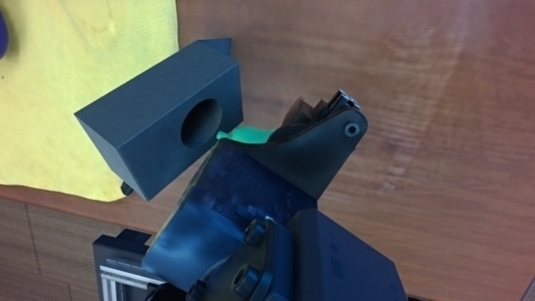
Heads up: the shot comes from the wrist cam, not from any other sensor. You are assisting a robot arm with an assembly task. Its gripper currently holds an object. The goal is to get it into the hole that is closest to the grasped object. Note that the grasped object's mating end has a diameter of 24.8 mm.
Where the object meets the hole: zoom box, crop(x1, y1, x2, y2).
crop(170, 60, 300, 190)
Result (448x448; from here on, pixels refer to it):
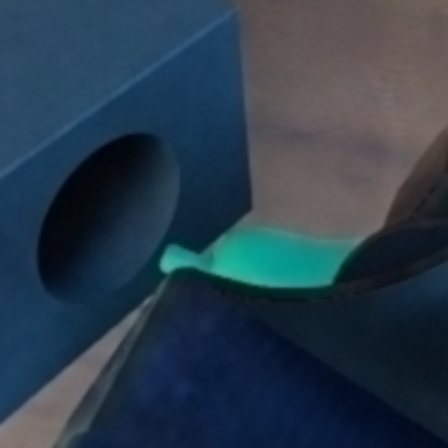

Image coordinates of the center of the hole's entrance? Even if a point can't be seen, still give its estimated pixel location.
[112, 221]

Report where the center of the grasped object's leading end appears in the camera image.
[163, 255]

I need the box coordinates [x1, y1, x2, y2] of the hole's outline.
[36, 133, 179, 305]

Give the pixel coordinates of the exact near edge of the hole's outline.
[60, 187]

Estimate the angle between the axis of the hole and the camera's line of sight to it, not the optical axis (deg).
55

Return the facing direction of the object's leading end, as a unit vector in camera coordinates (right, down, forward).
[-0.90, -0.38, -0.22]

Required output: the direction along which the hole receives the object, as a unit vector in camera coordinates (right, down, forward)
[-0.78, -0.49, 0.38]

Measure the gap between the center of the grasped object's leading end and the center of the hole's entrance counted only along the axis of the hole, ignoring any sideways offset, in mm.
3.2

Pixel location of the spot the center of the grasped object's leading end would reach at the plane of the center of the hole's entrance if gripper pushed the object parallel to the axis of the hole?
[148, 246]

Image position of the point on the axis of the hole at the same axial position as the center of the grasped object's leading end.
[128, 231]

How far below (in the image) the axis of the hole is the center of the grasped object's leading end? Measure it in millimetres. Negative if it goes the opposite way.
0.2

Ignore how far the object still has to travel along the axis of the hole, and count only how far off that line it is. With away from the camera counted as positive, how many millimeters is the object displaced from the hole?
11.3 mm

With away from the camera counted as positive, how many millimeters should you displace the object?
-11.3 mm

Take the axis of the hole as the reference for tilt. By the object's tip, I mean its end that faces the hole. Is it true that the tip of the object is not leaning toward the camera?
No
